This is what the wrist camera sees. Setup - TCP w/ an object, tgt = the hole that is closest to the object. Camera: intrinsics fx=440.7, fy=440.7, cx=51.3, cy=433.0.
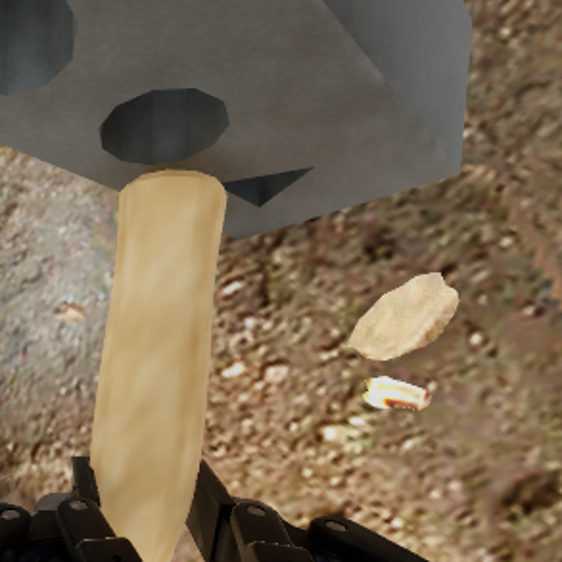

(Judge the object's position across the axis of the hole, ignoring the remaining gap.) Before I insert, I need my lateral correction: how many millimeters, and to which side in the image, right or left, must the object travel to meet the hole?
4 mm, left
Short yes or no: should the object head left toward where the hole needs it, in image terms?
Yes
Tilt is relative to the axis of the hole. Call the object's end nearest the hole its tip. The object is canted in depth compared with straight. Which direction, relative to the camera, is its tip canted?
Toward the camera
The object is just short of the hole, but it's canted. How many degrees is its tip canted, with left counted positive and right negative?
-4.7°
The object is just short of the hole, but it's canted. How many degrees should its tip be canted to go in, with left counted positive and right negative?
+4.7°
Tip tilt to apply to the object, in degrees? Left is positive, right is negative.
+4.7°
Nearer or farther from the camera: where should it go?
nearer
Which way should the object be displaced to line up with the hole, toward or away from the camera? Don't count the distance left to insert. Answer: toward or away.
toward
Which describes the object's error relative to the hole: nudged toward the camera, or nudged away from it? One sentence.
It's nudged away from the camera.
